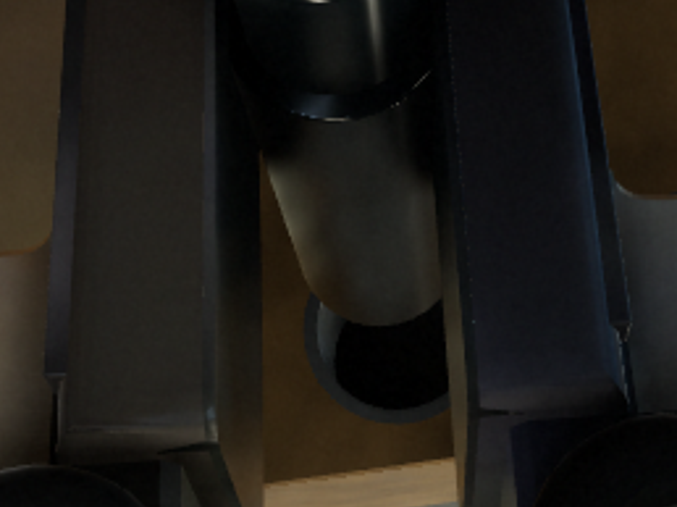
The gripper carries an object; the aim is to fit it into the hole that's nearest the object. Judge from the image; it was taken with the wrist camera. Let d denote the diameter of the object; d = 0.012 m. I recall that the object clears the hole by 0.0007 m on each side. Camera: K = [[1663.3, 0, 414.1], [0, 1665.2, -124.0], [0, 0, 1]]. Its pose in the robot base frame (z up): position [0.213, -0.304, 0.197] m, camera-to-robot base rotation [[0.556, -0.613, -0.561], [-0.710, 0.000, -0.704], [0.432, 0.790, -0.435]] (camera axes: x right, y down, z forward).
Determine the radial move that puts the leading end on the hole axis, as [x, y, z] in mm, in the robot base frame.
[-0.5, 0.6, 1.9]
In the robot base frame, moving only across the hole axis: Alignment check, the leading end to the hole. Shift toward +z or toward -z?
+z
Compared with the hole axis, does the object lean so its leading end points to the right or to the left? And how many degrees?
left, 1 degree
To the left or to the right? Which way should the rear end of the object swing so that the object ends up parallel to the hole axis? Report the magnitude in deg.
left, 1 degree
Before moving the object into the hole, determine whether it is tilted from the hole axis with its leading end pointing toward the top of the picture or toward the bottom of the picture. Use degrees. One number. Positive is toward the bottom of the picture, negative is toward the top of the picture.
1
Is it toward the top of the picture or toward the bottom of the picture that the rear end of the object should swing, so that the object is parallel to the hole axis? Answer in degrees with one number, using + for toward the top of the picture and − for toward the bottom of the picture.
-1
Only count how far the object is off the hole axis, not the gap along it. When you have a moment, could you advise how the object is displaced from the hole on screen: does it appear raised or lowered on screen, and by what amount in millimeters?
Raised, 2.1 mm
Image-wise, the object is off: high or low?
High
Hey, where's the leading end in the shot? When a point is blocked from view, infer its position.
(380, 246)
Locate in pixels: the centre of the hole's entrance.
(397, 325)
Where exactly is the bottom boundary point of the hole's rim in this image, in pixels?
(397, 409)
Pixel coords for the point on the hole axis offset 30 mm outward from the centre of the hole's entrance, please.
(367, 227)
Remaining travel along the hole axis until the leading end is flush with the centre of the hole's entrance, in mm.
Hard to tell when looking along the axis: roughly 14 to 30 mm. A look from the side would help.
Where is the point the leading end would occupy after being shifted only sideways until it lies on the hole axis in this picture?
(381, 274)
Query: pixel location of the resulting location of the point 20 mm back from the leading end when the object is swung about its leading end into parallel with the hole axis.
(355, 163)
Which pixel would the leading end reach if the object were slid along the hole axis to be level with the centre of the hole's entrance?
(396, 299)
